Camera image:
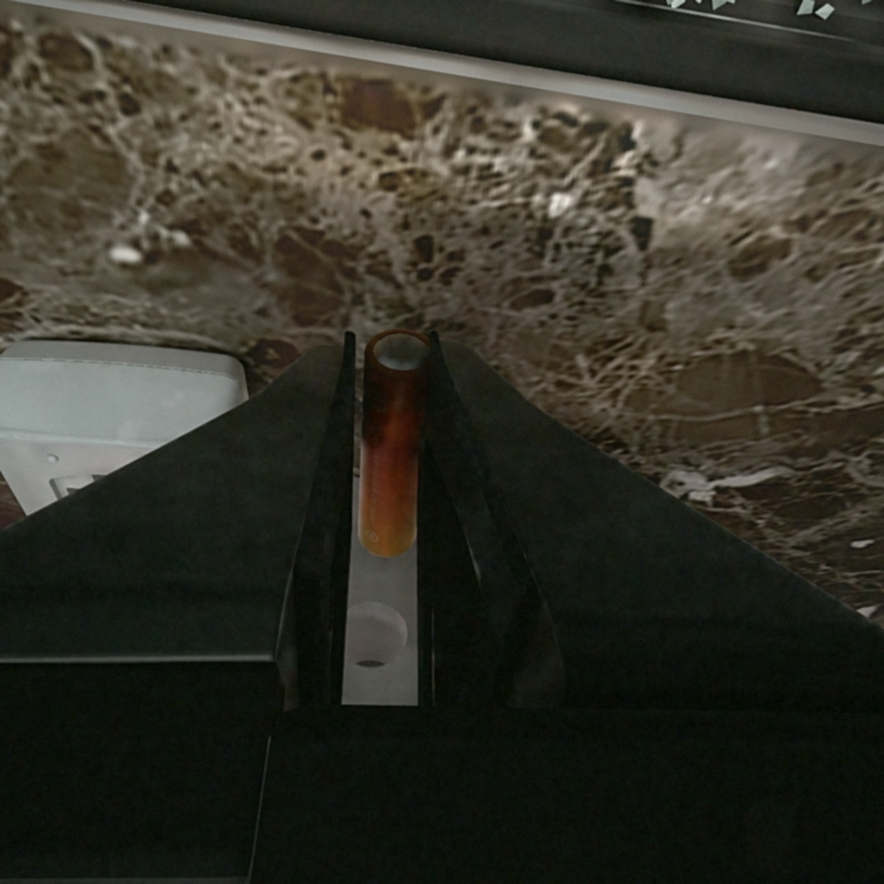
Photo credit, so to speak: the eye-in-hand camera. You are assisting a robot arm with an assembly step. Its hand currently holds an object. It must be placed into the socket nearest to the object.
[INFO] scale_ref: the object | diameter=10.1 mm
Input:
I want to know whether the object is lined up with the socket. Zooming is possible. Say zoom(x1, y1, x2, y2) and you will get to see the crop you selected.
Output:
zoom(270, 380, 650, 760)
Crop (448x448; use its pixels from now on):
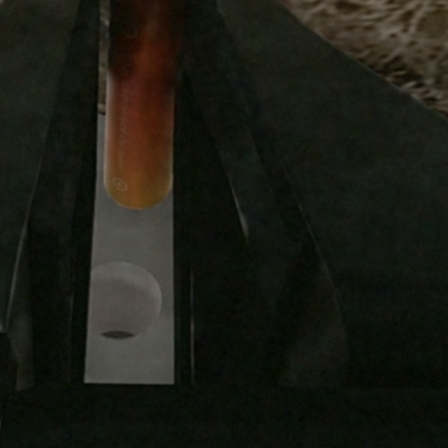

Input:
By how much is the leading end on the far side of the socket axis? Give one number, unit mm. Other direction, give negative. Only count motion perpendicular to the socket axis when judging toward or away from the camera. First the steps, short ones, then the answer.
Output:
Leading end at (137, 187), socket at (119, 299)
Gap along the axis ≈ 30.0 mm
Pushed straight in, it lands at (131, 287)
Its miss has a component of 12.1 px to the far side
Scale that way ≈ 5.21 px/mm
Offset = 12.1 / 5.21 = 2.3 mm
Answer: 2.3

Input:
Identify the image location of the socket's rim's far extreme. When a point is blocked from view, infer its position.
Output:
(121, 261)

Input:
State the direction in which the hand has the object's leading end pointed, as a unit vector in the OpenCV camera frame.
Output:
[-0.10, 0.68, 0.73]

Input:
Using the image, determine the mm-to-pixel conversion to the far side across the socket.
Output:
5.3

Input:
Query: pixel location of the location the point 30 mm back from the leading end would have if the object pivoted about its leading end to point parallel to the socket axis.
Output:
(146, 48)

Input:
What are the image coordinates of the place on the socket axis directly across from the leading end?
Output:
(123, 199)
